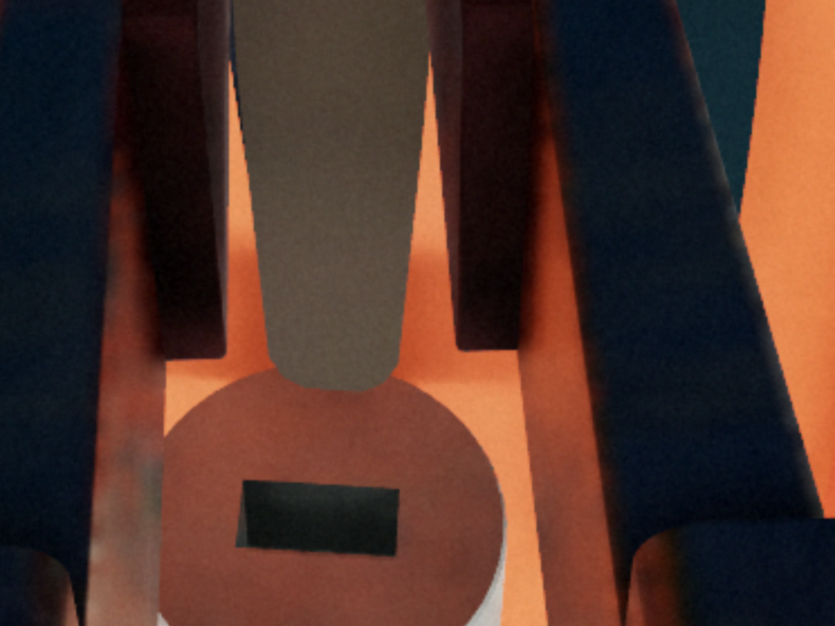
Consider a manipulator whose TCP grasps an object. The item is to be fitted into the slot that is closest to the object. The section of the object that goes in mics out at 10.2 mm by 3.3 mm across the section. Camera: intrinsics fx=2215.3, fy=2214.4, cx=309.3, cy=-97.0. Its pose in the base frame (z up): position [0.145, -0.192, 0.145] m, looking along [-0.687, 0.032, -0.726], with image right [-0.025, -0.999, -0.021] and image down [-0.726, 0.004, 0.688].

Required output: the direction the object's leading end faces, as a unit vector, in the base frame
[-1.00, 0.00, -0.03]
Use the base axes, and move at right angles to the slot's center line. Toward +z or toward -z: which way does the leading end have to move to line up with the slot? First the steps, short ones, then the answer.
Move to the right ≈ -1.7 mm, along [0.00, -1.00, -0.04]
Move away from the viewer ≈ 1.5 mm, along [0.00, 0.04, -1.00]
z: -1.7 × -0.04 + 1.5 × -1.0 = -1.4 mm
Answer: -z
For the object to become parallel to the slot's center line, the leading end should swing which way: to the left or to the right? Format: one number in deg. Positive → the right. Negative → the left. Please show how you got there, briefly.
Leading end at (335, 371)
30 mm back along its center line: (326, 120)
If it were straight, that would be at (329, 110)
The difference has a component of 3.2 px to the left
At about 15.03 px/mm, that's 3.2 / 15.03 = 0.2 mm
Its rear end leans asin(0.2 / 30) = 0° that way
Answer: 0
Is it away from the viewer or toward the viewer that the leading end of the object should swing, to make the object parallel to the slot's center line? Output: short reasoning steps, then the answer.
If it were straight, the object would be seen about 35° from end-on
It's seen about 33° from end-on
Its rear end leans 35 - 33 = 2° toward the viewer, so its leading end points away from the viewer
Answer: Toward
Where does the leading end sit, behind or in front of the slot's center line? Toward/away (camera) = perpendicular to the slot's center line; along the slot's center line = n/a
In front
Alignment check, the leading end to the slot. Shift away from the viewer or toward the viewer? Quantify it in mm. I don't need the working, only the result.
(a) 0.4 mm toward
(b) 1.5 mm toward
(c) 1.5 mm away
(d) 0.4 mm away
c
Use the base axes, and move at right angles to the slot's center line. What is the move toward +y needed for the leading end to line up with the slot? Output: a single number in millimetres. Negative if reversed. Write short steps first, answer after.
Move to the right ≈ -1.7 mm, along [0.00, -1.00, -0.04]
Move away from the viewer ≈ 1.5 mm, along [0.00, 0.04, -1.00]
y: -1.7 × -1.0 + 1.5 × 0.04 = 1.8 mm
Answer: 1.8
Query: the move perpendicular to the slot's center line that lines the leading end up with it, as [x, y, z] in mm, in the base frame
[0.0, 1.8, -1.5]
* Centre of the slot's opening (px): (318, 517)
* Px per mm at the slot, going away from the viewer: 10.6
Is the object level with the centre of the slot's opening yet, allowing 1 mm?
No
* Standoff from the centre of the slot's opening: 23.1 mm
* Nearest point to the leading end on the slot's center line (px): (312, 355)
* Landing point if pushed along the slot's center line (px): (339, 533)
